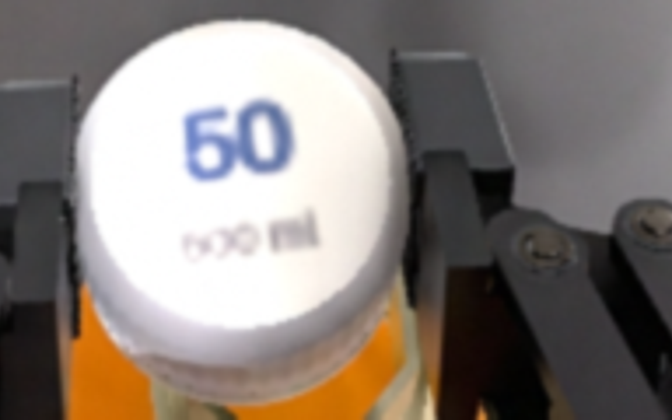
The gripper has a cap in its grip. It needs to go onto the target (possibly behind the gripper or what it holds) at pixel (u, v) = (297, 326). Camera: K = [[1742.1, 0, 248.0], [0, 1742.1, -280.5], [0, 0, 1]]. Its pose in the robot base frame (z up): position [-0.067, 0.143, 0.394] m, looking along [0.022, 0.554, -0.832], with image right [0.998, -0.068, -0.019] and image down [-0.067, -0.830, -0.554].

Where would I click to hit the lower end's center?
[241, 239]
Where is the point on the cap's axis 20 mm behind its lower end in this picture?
[240, 175]
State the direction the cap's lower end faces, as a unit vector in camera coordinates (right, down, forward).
[0.00, 0.54, 0.84]
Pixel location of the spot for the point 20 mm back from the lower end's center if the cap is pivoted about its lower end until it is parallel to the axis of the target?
[236, 173]
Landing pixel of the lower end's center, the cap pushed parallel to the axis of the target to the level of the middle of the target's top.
[243, 272]
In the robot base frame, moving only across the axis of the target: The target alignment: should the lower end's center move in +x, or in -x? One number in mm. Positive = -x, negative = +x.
-5
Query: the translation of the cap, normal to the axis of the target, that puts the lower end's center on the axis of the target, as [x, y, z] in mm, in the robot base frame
[5.4, -6.0, 0.0]
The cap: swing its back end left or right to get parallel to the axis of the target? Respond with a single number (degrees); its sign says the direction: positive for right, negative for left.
-1
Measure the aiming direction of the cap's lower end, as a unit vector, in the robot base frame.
[-0.02, 0.01, -1.00]
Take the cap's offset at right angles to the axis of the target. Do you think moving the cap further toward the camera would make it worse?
No
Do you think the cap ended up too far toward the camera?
No
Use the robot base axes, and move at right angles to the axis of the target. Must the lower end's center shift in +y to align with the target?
no
